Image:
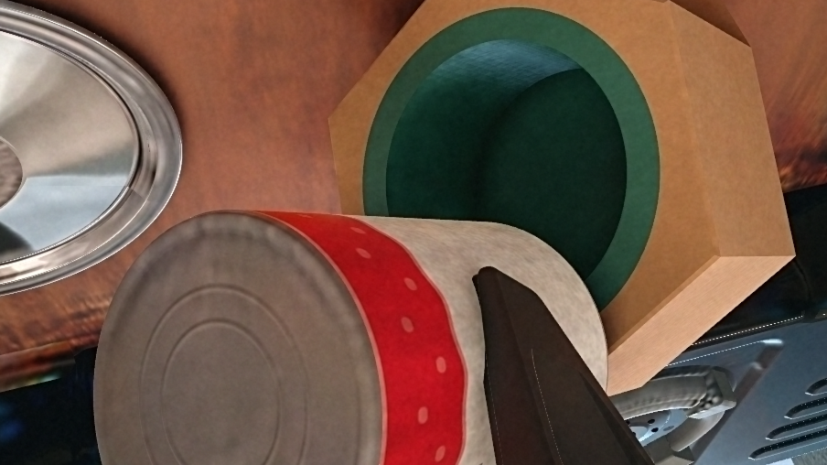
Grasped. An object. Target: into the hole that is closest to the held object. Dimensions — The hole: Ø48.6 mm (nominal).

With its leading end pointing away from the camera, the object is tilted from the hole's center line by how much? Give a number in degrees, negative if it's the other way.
1
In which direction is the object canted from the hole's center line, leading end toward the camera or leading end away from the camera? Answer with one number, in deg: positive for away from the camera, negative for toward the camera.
1
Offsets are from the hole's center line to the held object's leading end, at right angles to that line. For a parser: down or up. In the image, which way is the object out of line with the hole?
down
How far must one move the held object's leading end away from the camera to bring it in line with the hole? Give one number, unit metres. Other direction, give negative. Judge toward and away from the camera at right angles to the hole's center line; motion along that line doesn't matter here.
0.001
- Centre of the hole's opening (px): (496, 177)
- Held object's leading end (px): (485, 357)
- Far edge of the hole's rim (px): (385, 186)
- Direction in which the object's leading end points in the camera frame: [0.55, 0.04, 0.83]
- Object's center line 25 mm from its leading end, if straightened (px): (396, 372)
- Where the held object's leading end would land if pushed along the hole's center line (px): (504, 353)
